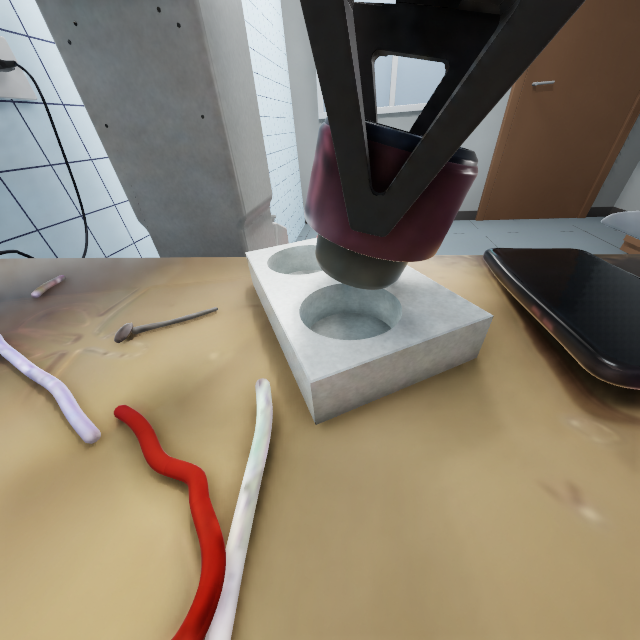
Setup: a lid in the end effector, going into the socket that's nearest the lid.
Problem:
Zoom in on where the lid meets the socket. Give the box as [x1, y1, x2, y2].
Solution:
[210, 30, 560, 380]
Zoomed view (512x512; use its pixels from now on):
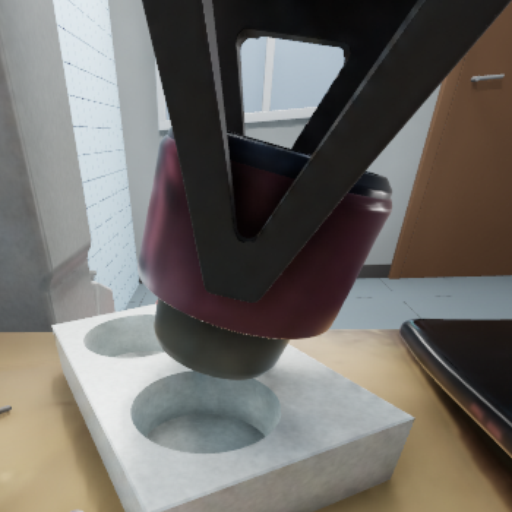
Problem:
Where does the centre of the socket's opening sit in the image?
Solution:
[204, 405]
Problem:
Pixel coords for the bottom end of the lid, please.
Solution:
[213, 347]
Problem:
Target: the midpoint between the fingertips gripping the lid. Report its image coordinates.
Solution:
[238, 262]
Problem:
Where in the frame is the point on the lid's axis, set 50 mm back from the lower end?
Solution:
[261, 206]
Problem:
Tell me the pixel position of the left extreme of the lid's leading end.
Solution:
[155, 333]
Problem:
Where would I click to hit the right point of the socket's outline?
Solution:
[281, 405]
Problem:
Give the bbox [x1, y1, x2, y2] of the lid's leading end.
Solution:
[155, 319, 270, 382]
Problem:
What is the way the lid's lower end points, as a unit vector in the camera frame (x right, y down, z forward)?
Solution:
[-0.21, 0.74, 0.63]
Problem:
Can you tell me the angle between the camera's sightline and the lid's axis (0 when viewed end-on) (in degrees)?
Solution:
64 degrees
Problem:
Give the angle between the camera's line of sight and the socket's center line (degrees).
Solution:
56 degrees
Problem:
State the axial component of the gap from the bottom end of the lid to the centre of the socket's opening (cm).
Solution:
1.4 cm
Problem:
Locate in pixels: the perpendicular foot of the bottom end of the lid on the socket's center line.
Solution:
[204, 372]
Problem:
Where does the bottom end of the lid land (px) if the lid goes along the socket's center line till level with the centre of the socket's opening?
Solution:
[212, 378]
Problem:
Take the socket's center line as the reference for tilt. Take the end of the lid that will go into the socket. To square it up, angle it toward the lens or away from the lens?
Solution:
Toward the lens
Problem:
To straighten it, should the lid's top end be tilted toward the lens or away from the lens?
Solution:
Away from the lens, 2 degrees.
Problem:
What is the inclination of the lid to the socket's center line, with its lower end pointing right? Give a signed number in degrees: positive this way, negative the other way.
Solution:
-16
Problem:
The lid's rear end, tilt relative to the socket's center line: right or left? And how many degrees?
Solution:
Right, 16 degrees
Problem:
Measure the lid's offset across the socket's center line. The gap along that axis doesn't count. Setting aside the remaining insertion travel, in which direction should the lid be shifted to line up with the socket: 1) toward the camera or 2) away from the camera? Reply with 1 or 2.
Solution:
1
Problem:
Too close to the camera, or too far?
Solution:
Too far.
